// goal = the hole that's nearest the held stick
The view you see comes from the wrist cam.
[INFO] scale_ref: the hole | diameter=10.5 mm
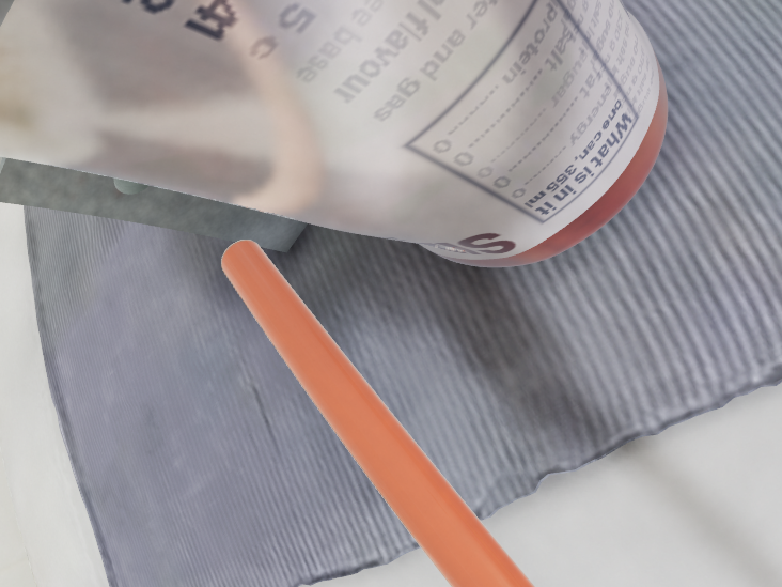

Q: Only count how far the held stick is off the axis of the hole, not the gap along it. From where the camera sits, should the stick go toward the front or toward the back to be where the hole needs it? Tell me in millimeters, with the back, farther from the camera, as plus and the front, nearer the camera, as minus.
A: -4.2 mm

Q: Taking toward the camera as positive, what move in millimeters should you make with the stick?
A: 4.2 mm

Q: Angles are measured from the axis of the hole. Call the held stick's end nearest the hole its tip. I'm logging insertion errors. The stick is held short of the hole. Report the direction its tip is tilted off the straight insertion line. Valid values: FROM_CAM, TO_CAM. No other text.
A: FROM_CAM

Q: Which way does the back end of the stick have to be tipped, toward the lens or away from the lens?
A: Away from the lens

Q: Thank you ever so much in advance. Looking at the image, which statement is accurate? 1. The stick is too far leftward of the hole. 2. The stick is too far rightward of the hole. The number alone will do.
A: 2

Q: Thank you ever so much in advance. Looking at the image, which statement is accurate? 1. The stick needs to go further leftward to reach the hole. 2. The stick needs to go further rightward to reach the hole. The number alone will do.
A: 1

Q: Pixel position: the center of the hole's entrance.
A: [136, 173]

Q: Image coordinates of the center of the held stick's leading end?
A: [240, 257]

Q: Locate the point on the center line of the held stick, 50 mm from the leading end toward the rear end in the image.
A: [382, 447]

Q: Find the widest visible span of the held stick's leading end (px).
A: 44 px

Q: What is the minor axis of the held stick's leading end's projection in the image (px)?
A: 32 px

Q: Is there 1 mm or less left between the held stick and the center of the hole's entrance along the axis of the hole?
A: no

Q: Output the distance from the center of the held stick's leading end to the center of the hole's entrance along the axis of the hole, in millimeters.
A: 35.5 mm

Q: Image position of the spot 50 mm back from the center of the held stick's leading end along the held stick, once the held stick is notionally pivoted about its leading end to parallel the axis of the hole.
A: [393, 464]

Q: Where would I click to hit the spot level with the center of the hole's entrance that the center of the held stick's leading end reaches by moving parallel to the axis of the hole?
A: [175, 163]

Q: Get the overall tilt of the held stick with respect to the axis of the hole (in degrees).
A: 10 degrees
